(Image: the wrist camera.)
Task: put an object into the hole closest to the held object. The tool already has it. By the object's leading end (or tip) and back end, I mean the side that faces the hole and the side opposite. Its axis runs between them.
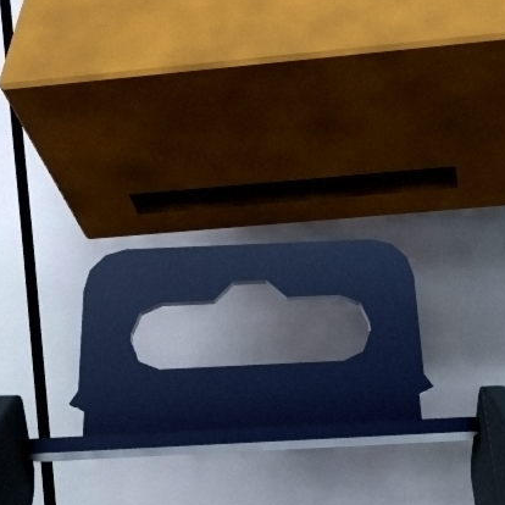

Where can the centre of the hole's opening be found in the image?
(292, 191)
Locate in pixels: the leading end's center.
(249, 246)
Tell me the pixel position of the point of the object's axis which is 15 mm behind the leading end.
(252, 366)
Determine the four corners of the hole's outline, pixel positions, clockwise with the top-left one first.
(128, 194), (456, 166), (457, 187), (138, 214)
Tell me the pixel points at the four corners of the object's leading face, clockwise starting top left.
(98, 250), (397, 238), (395, 242), (101, 254)
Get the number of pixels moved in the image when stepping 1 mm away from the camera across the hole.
4.5
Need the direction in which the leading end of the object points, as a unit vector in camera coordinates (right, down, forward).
[-0.05, -0.90, 0.43]
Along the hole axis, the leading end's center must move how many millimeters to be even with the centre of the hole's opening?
9 mm
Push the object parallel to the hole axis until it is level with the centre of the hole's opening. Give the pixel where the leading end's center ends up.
(252, 189)
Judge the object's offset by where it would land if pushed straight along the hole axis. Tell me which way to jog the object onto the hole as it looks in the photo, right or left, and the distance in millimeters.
Right, 5 millimeters
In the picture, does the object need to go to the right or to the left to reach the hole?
It needs to go to the right.
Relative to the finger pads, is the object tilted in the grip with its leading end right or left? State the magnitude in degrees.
Left, 1.5 degrees
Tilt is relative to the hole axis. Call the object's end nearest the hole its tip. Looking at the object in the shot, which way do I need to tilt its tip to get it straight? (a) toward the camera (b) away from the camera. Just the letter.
b
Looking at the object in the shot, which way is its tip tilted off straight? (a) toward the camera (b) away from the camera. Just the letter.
a
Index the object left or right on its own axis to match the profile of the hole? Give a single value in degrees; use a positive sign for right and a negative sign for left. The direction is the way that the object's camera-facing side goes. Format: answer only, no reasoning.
-9.3
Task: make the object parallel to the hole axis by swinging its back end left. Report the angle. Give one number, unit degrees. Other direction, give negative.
3.9
